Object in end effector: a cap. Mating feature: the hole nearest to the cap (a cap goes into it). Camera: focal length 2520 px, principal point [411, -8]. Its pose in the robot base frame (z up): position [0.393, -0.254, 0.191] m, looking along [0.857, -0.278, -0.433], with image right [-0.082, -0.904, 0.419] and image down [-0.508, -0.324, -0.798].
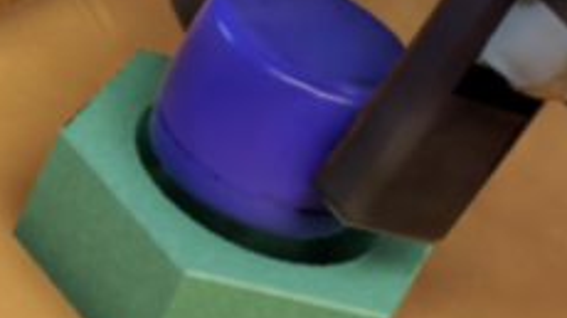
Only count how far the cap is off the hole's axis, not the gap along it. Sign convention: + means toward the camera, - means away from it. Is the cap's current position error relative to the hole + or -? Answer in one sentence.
The error is +.
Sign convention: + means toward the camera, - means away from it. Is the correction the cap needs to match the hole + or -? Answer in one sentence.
The correction is -.
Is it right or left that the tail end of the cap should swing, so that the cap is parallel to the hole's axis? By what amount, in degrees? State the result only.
right, 1 deg
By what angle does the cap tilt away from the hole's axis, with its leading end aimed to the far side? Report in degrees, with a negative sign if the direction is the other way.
-1
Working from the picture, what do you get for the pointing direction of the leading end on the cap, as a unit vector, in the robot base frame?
[-0.02, 0.00, -1.00]
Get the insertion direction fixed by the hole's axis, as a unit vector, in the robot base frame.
[0.00, 0.00, -1.00]
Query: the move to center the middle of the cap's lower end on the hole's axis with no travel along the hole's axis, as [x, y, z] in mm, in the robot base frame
[1.4, -1.7, 0.0]
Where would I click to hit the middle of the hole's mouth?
[259, 176]
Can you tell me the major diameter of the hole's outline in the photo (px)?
268 px
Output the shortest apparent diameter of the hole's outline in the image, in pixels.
138 px
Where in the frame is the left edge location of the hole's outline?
[140, 115]
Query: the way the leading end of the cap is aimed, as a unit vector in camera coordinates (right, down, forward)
[-0.41, 0.81, 0.41]
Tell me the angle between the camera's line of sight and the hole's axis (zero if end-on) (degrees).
59 deg
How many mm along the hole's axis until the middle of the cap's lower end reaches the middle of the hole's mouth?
1.8 mm
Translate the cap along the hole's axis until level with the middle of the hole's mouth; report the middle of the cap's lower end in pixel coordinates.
[247, 178]
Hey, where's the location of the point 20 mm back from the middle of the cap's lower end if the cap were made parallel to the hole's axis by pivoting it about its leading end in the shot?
[315, 45]
